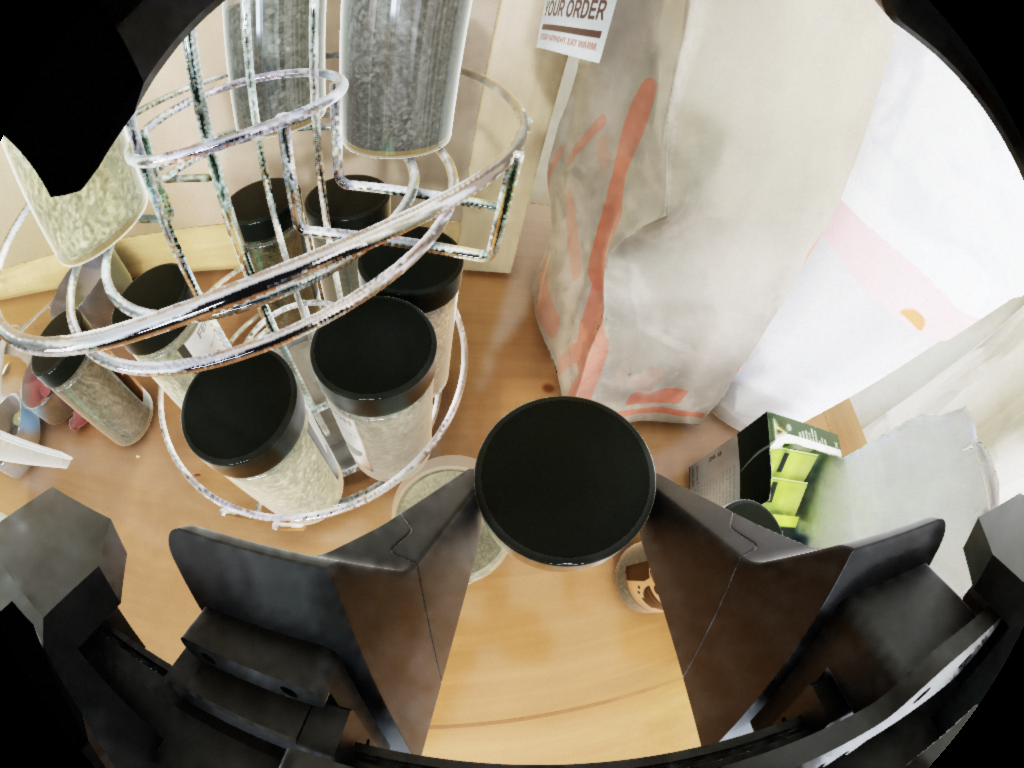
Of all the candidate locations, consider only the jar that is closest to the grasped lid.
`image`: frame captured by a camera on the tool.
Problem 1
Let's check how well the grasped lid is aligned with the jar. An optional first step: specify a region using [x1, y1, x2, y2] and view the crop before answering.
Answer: [320, 310, 710, 700]
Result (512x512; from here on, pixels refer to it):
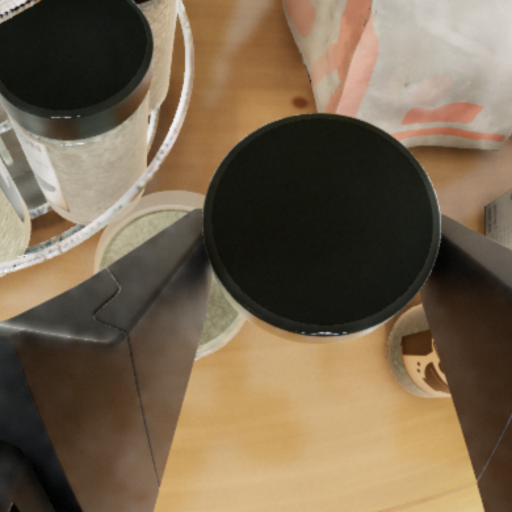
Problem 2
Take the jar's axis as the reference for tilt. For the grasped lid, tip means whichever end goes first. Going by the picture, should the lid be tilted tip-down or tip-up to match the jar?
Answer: tip-up
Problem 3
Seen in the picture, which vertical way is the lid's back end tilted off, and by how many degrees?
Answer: Up, 3°
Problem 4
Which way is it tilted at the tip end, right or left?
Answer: right
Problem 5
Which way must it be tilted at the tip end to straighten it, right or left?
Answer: left
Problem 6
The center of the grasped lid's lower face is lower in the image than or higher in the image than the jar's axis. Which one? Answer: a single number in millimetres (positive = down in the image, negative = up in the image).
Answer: -2
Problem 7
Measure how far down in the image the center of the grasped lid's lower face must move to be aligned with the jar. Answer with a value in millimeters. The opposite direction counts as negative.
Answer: 2
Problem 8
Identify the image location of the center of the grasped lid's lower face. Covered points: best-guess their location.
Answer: (318, 235)
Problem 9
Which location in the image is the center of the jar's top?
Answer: (175, 278)
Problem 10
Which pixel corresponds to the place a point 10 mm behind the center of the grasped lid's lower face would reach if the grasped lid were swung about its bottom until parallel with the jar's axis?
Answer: (335, 220)
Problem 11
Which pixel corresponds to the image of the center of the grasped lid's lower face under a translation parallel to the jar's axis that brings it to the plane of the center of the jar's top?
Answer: (273, 274)
